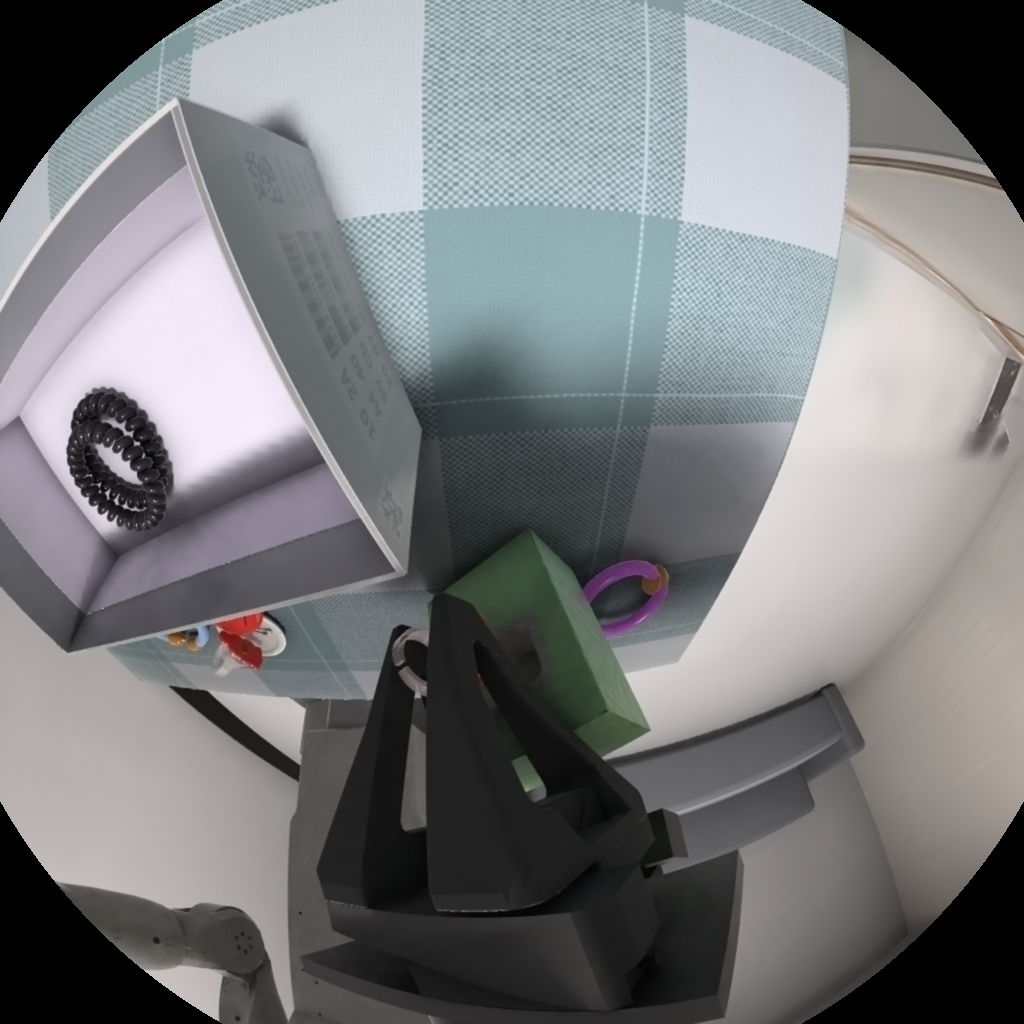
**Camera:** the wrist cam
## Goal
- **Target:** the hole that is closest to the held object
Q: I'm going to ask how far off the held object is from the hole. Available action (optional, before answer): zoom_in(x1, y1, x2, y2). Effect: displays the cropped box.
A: zoom_in(380, 550, 600, 770)
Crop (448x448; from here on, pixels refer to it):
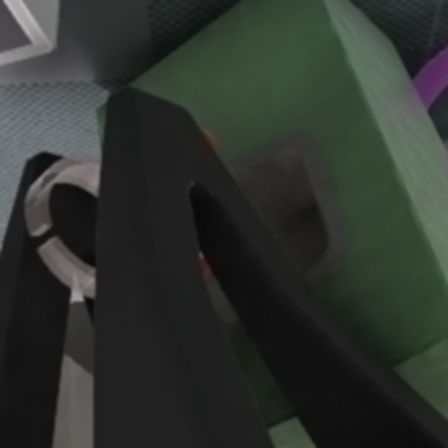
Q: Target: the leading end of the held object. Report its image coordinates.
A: (195, 204)
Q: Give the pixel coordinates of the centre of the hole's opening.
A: (252, 232)
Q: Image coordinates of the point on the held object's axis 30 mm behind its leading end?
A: (52, 234)
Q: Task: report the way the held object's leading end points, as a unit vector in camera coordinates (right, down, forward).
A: [0.55, 0.13, 0.83]
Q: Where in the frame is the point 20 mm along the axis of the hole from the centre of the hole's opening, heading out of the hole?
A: (172, 188)
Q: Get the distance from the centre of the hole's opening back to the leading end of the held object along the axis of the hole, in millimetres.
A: 13 mm
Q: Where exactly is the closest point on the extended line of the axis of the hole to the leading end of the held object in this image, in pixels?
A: (203, 206)
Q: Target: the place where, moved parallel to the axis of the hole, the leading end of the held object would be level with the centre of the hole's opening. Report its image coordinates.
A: (244, 230)
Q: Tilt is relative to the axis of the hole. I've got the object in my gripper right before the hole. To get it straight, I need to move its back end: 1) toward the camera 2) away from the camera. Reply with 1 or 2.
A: 2
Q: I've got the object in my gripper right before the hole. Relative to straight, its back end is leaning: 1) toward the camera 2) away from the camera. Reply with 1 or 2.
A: 1
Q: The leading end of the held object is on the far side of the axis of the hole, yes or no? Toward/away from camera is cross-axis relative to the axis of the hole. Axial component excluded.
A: Yes
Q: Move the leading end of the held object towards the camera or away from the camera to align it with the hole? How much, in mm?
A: Towards, 2 mm
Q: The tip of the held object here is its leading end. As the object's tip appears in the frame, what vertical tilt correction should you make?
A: Tip tilted down
